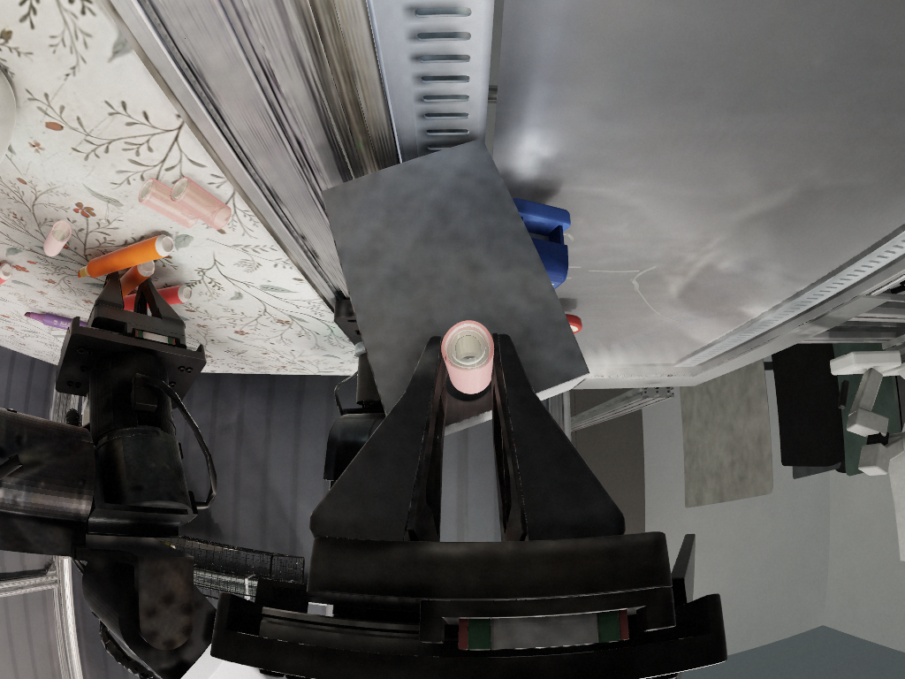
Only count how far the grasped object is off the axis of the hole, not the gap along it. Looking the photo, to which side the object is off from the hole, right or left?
Right

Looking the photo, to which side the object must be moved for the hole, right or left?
Left

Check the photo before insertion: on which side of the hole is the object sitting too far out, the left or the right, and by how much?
The right, 1.2 mm
